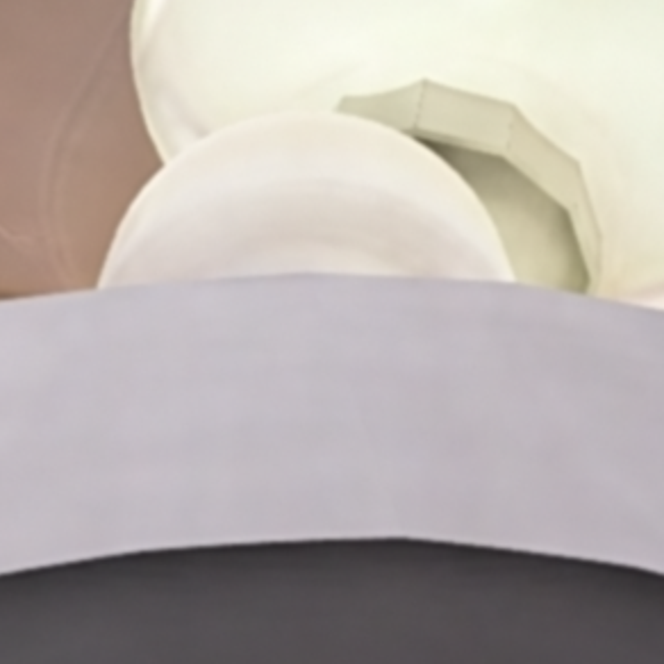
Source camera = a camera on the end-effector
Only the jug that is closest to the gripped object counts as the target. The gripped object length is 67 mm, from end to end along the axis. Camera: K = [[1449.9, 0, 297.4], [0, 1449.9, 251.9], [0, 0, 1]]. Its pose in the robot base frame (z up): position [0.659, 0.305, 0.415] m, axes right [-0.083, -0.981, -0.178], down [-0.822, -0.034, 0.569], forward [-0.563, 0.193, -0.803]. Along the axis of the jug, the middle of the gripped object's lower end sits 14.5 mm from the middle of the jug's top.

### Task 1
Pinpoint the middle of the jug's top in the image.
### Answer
[424, 276]
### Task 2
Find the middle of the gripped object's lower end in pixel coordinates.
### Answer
[306, 309]
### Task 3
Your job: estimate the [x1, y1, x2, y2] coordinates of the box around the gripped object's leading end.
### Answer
[104, 109, 509, 494]
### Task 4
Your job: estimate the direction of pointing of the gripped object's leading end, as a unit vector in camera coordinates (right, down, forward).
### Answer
[0.01, -0.27, 0.96]
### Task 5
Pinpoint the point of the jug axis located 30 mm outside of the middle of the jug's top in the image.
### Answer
[400, 407]
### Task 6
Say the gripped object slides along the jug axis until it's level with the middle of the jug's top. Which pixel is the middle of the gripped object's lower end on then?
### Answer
[323, 251]
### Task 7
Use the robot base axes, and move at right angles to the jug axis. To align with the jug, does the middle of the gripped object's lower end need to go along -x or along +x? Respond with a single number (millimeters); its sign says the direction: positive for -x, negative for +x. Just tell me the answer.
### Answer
4
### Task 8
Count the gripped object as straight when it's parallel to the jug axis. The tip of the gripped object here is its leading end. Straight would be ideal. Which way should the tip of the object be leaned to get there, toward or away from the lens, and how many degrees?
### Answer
Toward the lens, 21°
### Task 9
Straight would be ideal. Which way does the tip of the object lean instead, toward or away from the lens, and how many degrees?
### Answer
Away from the lens, 21°
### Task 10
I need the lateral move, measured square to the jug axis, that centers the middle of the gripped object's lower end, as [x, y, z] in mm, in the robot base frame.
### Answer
[-4.1, -15.1, 0.0]
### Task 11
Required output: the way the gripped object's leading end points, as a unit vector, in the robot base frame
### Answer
[-0.32, 0.19, -0.93]
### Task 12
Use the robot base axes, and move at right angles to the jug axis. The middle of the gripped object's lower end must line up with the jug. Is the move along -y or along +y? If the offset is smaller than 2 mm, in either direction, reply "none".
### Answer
-y
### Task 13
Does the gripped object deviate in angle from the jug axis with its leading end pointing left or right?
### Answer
Left
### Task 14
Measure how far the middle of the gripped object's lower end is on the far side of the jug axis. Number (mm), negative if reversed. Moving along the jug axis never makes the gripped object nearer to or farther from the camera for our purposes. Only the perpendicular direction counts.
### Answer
0
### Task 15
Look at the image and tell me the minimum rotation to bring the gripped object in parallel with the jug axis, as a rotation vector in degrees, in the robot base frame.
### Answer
[-11, -19, 0]
